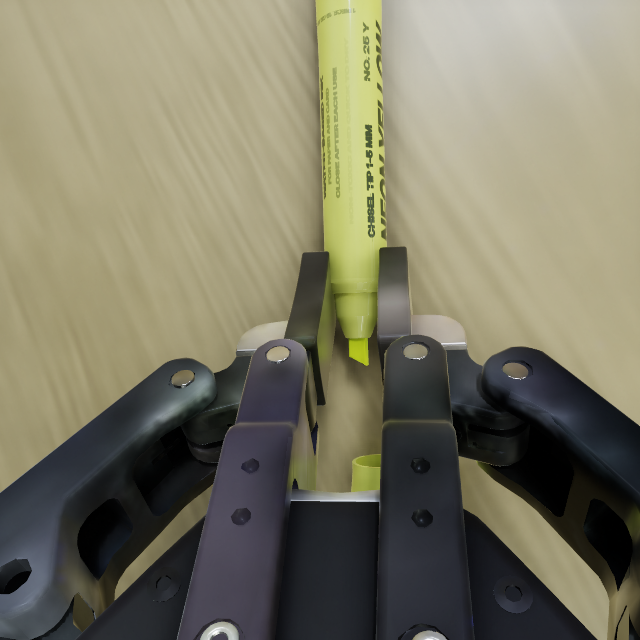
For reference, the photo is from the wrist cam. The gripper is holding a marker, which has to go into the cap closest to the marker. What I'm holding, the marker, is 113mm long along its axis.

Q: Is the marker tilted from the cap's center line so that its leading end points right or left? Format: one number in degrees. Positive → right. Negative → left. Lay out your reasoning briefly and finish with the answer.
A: Leading end at (362, 365)
50 mm back along its center line: (357, 180)
If it were straight, that would be at (353, 180)
The difference has a component of 3.6 px right
At about 3.72 px/mm, that's 3.6 / 3.72 = 1.0 mm
Its rear end leans asin(1.0 / 50) = 1° that way, so its leading end points left
Answer: -1
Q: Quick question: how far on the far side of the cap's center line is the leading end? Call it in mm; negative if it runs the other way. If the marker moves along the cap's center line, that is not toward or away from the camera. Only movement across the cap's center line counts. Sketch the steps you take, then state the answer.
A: Leading end at (362, 365), cap at (379, 460)
Gap along the axis ≈ 26.7 mm
Pushed straight in, it lands at (367, 463)
Its miss has a component of 2.2 px toward the camera
Scale that way ≈ 0.95 px/mm
Offset = 2.2 / 0.95 = 2.3 mm
Answer: -2.3
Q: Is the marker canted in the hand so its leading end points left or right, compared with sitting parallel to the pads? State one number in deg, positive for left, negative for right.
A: 0
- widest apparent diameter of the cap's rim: 47 px
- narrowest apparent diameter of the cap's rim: 12 px
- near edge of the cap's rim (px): (379, 467)
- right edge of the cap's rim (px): (402, 459)
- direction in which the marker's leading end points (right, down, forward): [0.03, 1.00, 0.02]
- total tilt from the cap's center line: 1°
